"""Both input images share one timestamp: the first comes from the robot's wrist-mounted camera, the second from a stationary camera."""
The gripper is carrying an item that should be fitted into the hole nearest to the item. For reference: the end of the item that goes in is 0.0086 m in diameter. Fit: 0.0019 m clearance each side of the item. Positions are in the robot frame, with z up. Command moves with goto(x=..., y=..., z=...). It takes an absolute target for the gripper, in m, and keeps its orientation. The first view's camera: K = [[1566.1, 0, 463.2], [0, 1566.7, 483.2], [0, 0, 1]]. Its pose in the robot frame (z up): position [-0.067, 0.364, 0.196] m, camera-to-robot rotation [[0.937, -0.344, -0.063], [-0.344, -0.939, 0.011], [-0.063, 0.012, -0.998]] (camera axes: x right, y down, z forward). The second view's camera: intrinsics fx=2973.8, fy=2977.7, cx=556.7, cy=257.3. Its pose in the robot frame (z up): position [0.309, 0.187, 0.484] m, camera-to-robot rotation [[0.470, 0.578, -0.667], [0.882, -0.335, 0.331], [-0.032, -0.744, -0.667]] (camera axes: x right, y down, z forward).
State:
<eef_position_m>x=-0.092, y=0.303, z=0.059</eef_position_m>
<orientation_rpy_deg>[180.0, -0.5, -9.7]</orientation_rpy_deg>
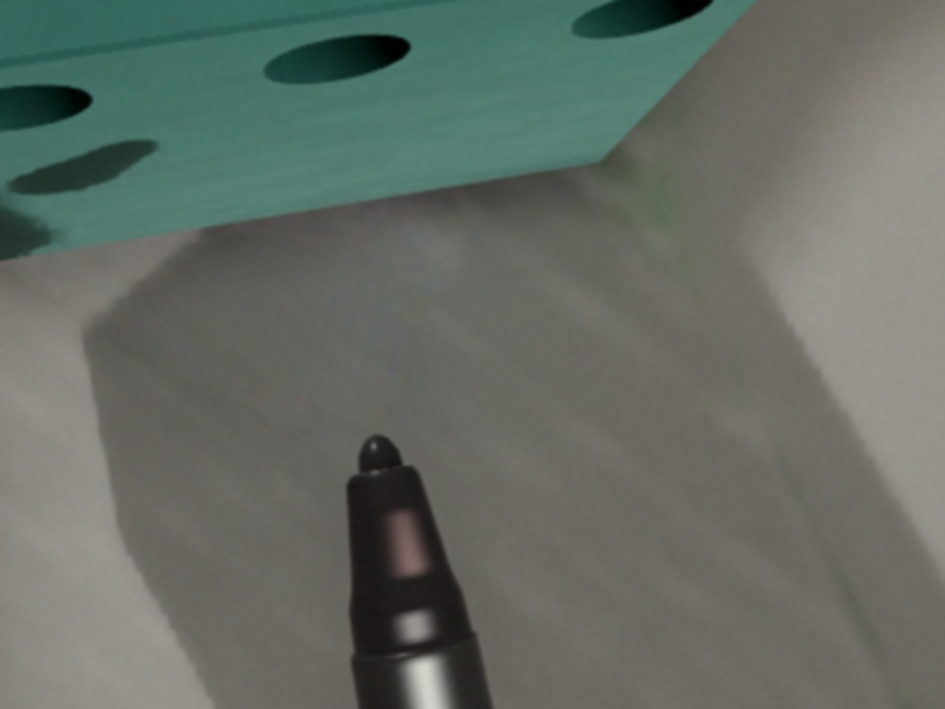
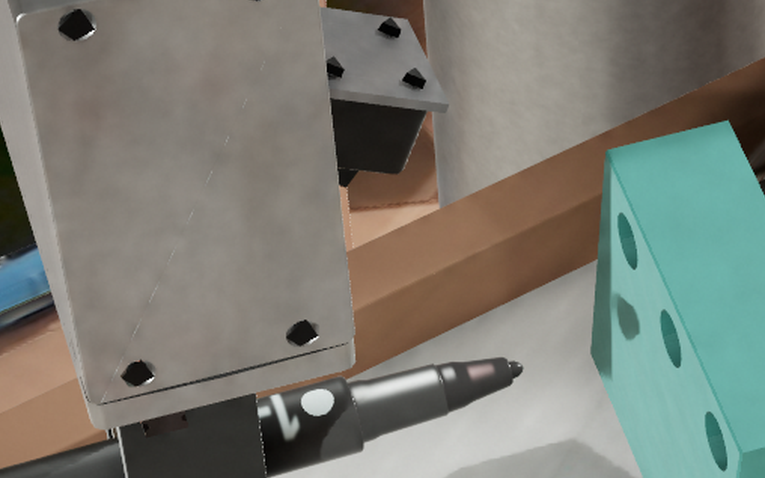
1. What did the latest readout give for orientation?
[180.0, -0.5, -9.7]
